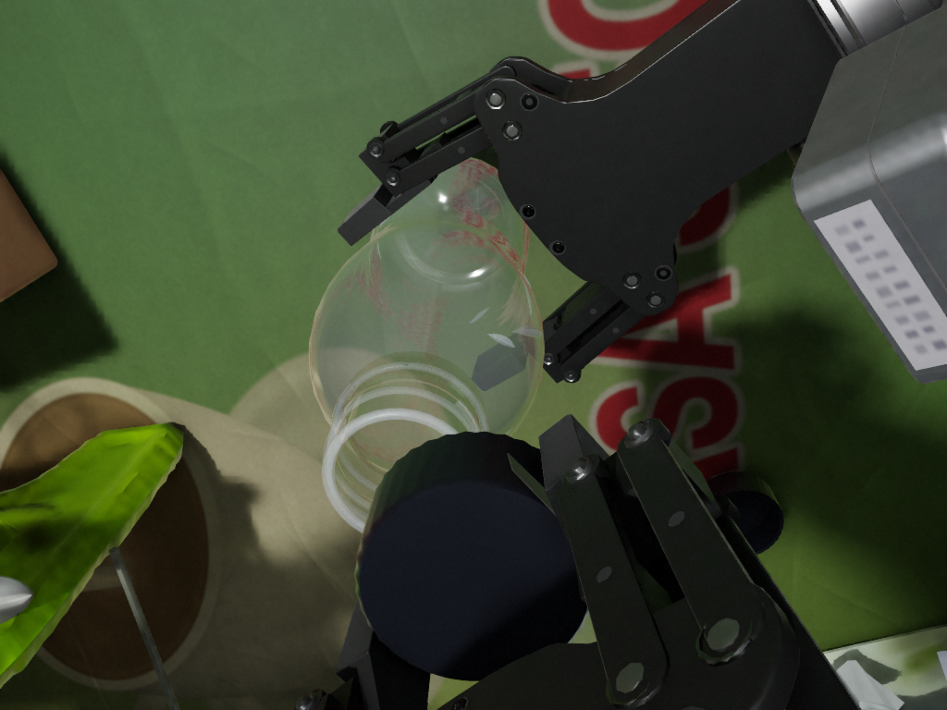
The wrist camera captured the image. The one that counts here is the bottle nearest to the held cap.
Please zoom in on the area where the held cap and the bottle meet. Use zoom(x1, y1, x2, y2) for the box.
zoom(250, 220, 740, 710)
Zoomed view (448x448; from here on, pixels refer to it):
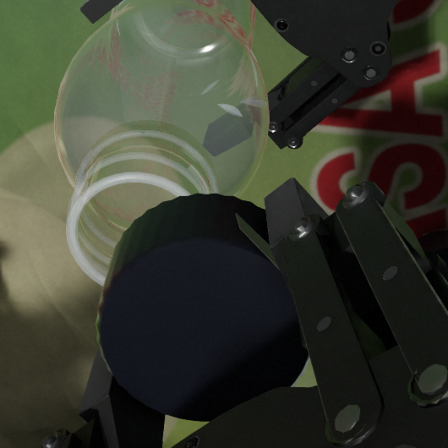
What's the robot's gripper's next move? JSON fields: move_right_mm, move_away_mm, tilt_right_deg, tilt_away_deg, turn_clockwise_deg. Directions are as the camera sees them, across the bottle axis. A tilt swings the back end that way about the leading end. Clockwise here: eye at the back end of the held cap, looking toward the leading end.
{"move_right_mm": -16.4, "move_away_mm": 6.6, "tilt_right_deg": -1, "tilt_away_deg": 5, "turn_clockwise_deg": 0}
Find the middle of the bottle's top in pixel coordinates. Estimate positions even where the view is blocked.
(137, 239)
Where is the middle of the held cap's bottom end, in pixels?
(207, 283)
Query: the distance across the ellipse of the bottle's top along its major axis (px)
144
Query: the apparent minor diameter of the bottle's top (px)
119
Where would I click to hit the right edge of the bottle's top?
(208, 249)
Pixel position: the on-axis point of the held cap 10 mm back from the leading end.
(206, 311)
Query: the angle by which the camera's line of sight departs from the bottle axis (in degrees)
34
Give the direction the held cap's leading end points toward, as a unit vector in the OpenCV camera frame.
[0.02, -0.34, 0.94]
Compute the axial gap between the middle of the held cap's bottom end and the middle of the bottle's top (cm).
2.22
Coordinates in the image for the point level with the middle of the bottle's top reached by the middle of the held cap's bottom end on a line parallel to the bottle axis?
(211, 225)
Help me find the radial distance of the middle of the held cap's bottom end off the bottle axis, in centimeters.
1.77
